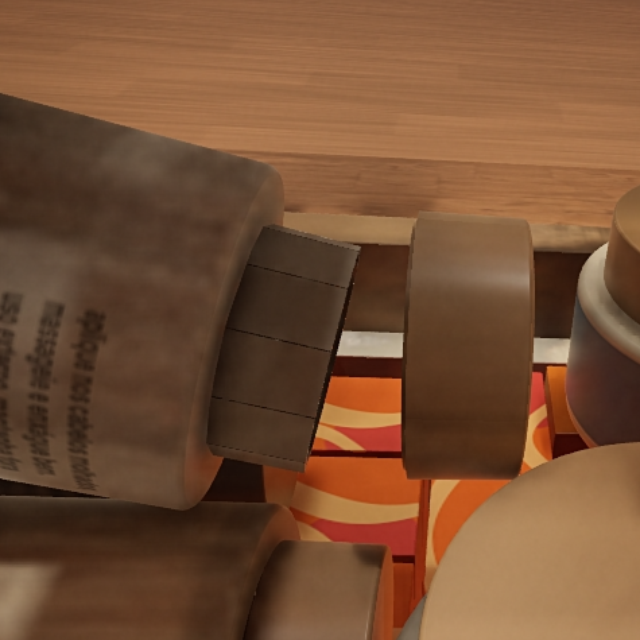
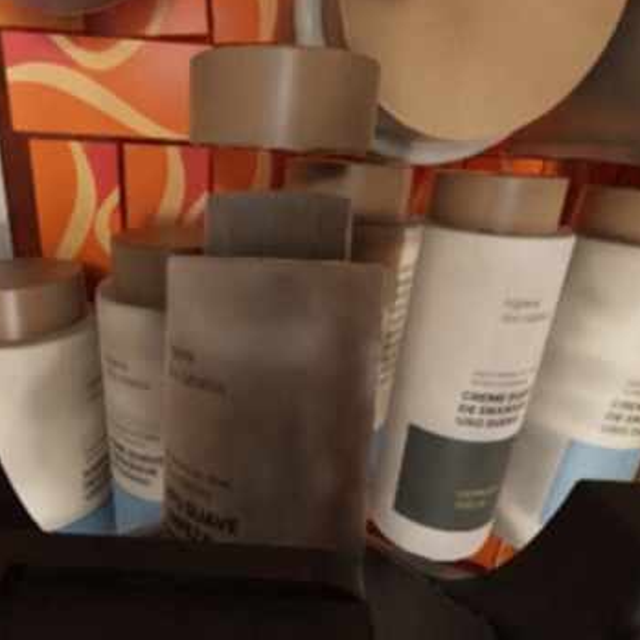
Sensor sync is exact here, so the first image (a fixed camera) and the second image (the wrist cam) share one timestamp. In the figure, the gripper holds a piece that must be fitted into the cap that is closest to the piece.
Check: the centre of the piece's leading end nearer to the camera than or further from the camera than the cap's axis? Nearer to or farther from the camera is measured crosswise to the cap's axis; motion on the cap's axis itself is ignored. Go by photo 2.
Further
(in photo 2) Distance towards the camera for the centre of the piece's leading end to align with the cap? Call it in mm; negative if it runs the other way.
2.9
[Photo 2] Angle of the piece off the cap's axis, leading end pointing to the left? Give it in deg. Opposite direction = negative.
1.0
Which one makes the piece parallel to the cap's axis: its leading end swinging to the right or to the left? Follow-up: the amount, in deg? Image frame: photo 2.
Right, 1.0°
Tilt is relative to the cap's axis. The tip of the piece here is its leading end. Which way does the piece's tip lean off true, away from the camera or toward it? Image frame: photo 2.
Away
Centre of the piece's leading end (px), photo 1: x=334, y=357
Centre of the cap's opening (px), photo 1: x=410, y=344
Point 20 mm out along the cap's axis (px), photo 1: x=292, y=339
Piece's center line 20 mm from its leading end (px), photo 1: x=214, y=331
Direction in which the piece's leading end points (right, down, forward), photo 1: [0.96, 0.23, 0.19]
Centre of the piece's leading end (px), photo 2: x=278, y=201
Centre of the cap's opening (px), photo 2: x=279, y=149
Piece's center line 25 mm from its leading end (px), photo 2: x=273, y=293
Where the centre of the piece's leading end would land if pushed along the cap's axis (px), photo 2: x=281, y=149
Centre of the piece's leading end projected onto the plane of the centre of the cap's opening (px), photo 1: x=410, y=360
